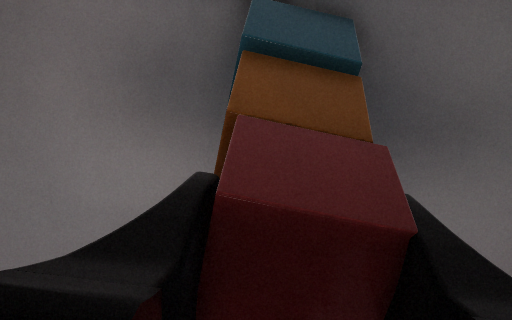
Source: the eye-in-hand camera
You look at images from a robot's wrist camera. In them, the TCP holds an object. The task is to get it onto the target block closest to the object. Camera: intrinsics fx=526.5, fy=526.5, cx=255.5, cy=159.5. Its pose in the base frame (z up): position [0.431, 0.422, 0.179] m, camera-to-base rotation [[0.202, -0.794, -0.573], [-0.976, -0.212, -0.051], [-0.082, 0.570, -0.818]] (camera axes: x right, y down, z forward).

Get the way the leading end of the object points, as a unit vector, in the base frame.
[-0.14, -0.02, -0.99]
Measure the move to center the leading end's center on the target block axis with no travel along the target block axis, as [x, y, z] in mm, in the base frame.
[-1.2, 3.3, 0.0]
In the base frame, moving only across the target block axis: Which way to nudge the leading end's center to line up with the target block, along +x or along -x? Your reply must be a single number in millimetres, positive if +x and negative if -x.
-1
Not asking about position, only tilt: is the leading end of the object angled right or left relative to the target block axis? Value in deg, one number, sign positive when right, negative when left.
0
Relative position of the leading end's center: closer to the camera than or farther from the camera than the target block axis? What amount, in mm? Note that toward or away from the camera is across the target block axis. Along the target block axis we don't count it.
Closer, 1 mm
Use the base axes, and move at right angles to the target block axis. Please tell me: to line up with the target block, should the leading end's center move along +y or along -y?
+y
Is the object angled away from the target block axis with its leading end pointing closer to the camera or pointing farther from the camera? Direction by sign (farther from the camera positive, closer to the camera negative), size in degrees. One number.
8
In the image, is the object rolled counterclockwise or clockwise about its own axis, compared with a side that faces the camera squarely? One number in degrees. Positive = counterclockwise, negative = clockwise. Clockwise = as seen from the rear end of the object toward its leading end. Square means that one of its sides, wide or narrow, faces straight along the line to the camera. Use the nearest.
-13
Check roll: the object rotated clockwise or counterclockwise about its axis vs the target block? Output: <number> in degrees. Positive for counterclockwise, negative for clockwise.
1
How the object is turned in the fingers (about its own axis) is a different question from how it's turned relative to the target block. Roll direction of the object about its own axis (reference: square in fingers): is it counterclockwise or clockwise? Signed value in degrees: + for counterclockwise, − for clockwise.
-6
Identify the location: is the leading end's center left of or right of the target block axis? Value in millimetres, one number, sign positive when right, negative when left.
3
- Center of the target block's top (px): (283, 184)
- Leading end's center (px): (295, 194)
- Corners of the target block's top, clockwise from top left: (225, 108), (375, 142), (331, 248), (203, 221)
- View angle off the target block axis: 37 degrees
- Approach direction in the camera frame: [0.08, -0.57, 0.82]
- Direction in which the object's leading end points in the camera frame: [0.07, -0.45, 0.89]
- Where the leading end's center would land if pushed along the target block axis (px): (295, 183)
